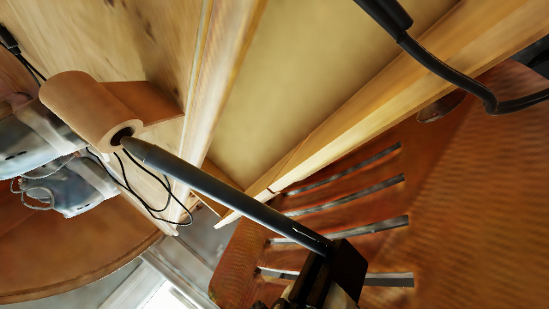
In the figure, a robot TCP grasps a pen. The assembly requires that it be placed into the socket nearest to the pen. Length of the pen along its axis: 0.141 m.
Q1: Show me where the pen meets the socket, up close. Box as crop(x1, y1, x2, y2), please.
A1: crop(60, 100, 190, 230)
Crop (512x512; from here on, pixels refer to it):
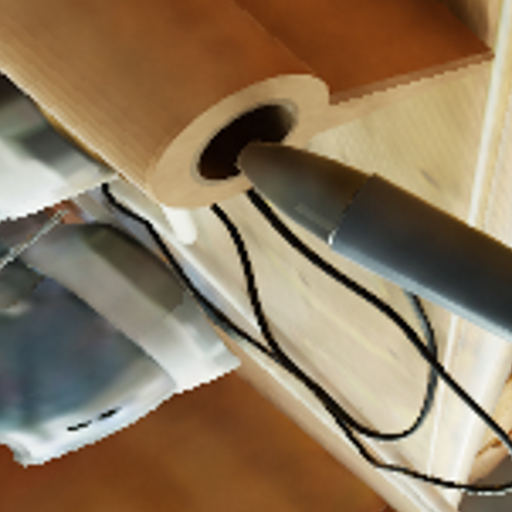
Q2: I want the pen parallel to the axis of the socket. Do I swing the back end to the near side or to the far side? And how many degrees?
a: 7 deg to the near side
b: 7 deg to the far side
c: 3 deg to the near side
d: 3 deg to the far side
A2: a
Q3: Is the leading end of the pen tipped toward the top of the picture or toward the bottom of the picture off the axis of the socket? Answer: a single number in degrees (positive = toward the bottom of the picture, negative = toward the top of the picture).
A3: 14
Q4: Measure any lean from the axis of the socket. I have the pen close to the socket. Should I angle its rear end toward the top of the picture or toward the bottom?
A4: Bottom
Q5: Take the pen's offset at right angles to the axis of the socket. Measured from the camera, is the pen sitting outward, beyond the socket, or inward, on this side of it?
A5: Inward
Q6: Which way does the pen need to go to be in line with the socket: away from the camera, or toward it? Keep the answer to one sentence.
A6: It needs to go away from the camera.
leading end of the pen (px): (243, 152)
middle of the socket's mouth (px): (247, 142)
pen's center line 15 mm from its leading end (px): (376, 222)
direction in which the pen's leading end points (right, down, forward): [-0.81, -0.52, -0.26]
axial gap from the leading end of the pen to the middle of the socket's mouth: 2.5 mm
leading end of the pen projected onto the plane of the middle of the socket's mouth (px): (225, 136)
